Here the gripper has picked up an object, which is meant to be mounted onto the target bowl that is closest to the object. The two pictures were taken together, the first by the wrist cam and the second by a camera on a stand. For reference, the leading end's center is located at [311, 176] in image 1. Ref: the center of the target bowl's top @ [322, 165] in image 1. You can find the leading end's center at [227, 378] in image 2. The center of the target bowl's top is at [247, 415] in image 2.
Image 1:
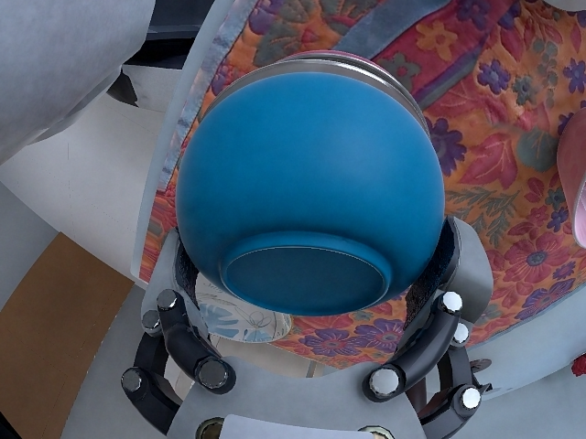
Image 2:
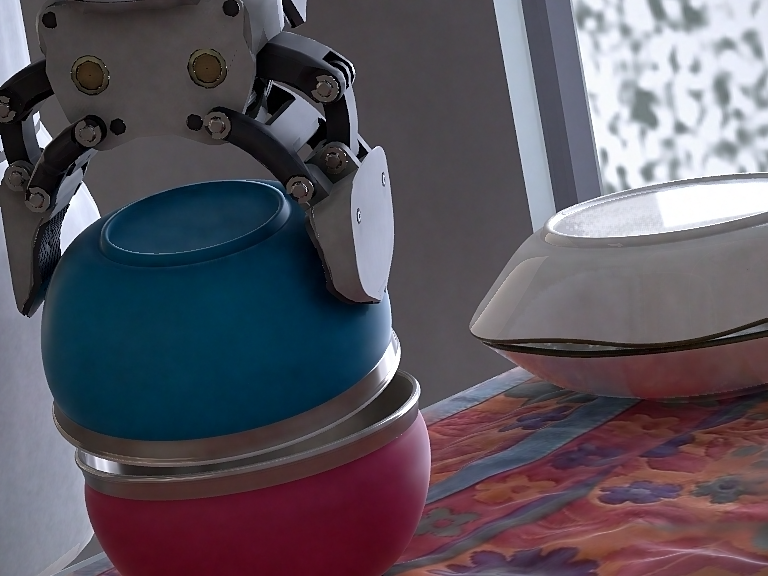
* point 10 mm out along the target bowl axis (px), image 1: [321, 174]
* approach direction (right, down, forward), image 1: [0.16, -0.64, 0.75]
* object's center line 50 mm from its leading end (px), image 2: [199, 248]
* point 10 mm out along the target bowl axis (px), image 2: [241, 388]
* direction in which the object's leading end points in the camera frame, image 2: [0.15, 0.90, 0.41]
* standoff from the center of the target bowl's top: 14 mm
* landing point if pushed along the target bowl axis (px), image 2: [234, 416]
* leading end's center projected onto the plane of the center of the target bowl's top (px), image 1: [314, 163]
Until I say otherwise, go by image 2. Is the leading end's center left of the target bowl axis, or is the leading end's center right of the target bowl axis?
left
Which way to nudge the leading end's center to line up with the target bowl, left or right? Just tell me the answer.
right
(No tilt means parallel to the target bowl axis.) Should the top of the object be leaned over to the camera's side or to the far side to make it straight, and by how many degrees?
To the far side, 12 degrees.
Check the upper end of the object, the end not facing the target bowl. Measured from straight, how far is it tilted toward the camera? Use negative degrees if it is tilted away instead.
12°
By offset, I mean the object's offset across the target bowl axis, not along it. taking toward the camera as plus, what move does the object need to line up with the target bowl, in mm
+3 mm
